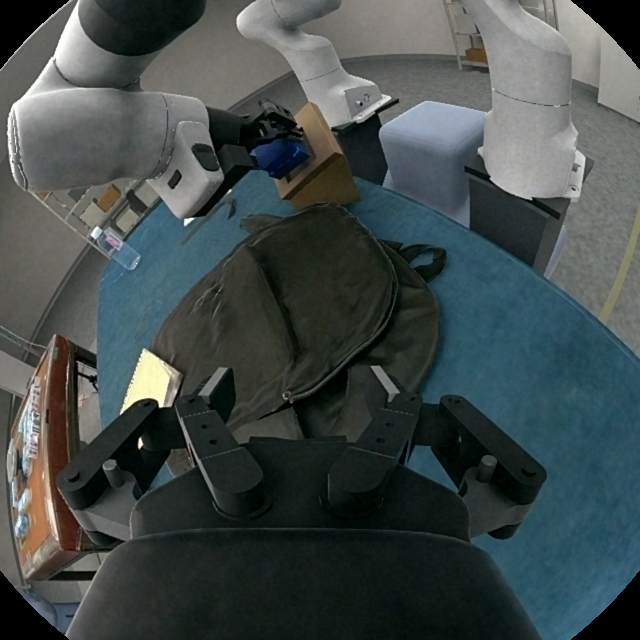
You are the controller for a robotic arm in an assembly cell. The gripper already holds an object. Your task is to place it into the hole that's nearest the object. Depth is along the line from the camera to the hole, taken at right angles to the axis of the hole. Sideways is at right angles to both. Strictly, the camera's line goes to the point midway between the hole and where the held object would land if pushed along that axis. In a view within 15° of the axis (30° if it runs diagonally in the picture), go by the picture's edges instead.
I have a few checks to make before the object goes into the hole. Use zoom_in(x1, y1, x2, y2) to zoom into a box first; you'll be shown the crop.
zoom_in(230, 90, 330, 190)
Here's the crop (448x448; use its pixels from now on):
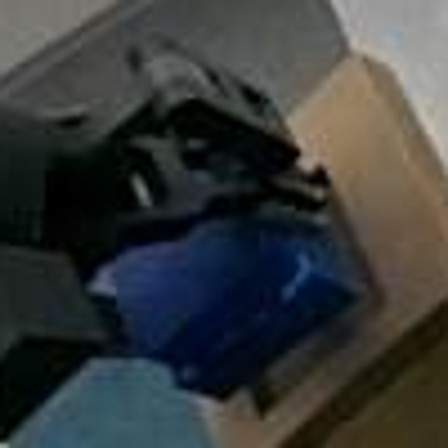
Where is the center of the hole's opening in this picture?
(289, 290)
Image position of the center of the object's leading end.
(264, 284)
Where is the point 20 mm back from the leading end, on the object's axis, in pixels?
(223, 266)
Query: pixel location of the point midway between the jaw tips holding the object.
(231, 269)
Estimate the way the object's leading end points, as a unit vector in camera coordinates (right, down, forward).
[0.59, -0.14, 0.80]
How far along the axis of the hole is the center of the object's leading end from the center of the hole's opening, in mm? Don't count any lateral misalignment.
11.4 mm
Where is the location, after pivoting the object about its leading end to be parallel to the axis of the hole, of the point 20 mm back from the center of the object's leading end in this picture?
(218, 273)
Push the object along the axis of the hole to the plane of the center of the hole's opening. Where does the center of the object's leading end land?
(289, 290)
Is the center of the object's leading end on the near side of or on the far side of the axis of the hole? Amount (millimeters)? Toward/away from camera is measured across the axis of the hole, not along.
Unclear from this view: somewhere between 4.0 mm to the near side and 6.0 mm to the far side. I'd look again from closer, or from another side.
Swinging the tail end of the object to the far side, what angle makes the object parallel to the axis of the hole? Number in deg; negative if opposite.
3.7
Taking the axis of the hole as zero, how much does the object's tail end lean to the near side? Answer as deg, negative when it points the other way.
3.7
